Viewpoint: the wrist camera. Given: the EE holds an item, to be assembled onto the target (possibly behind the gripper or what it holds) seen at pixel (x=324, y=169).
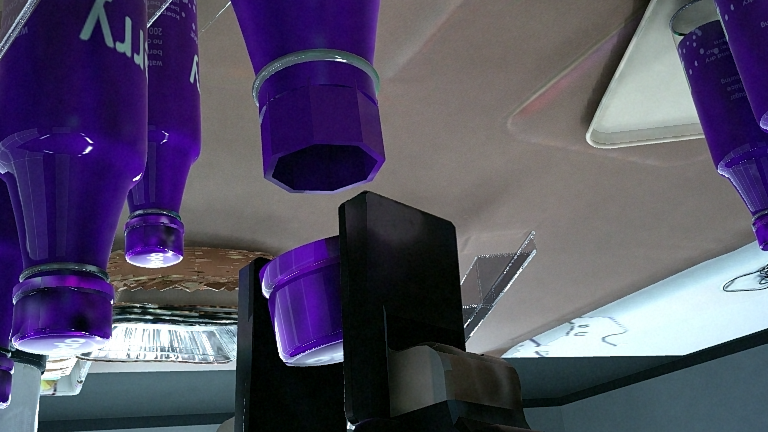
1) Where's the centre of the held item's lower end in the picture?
(335, 258)
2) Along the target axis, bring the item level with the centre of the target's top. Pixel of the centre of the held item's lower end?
(326, 174)
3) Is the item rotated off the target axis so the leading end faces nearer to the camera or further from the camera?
Nearer
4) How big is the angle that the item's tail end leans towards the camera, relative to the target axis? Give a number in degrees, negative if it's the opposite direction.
-4
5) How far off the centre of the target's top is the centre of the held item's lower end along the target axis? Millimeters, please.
18 mm
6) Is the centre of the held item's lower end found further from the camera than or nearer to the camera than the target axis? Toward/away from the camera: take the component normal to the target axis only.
Further
